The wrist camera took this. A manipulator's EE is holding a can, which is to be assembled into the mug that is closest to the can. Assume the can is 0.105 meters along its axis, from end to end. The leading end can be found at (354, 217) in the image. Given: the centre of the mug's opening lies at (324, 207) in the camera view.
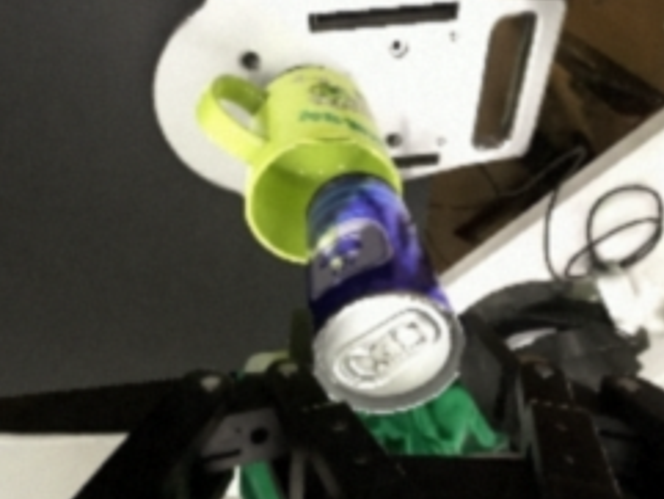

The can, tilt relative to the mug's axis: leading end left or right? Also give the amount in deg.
0°
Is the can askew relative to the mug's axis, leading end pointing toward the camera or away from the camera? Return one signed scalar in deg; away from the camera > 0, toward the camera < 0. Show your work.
Leading end at (354, 217)
50 mm back along its center line: (367, 269)
If it were straight, that would be at (370, 287)
The difference has a component of 16.5 px toward the camera
At about 1.58 px/mm, that's 16.5 / 1.58 = 10.4 mm
Its tail end leans asin(10.4 / 50) = 12° that way, so its leading end points away from the camera
So: 12
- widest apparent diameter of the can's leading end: 99 px
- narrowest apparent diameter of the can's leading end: 88 px
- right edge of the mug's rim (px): (397, 193)
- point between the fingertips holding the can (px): (381, 332)
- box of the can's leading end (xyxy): [305, 171, 403, 260]
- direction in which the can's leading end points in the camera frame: [-0.03, -0.47, 0.88]
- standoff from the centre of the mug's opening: 11.7 mm
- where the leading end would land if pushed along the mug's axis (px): (351, 204)
